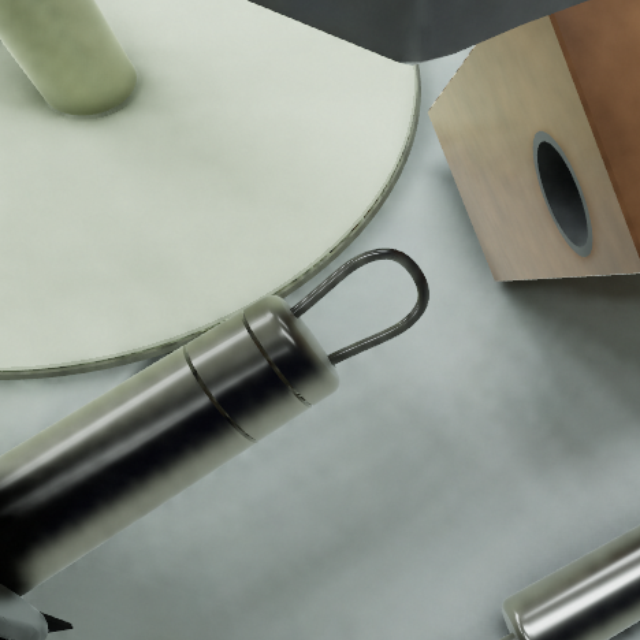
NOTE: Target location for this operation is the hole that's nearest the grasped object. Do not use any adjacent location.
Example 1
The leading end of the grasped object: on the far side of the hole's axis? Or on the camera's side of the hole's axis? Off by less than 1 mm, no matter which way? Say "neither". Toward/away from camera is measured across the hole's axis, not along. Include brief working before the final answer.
Leading end at (421, 269), hole at (561, 195)
Gap along the axis ≈ 23.4 mm
Pushed straight in, it lands at (575, 211)
Its miss has a component of 6.7 px towards the camera
Scale that way ≈ 1.96 px/mm
Offset = 6.7 / 1.96 = 3.4 mm
Final answer: camera's side

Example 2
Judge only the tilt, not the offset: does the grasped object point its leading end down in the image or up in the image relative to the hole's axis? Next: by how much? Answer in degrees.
up, 12 deg

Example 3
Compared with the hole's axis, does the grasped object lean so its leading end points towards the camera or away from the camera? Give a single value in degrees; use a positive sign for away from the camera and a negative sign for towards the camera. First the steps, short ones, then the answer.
If it were straight, the grasped object would be seen about 83° from end-on
It's seen about 88° from end-on
Its back end leans 88 - 83 = 5° away from the camera, so its leading end points towards the camera
Final answer: -5

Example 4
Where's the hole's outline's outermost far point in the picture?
(547, 200)

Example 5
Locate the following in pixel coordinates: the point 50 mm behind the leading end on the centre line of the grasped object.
(56, 497)

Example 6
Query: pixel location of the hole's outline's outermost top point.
(541, 142)
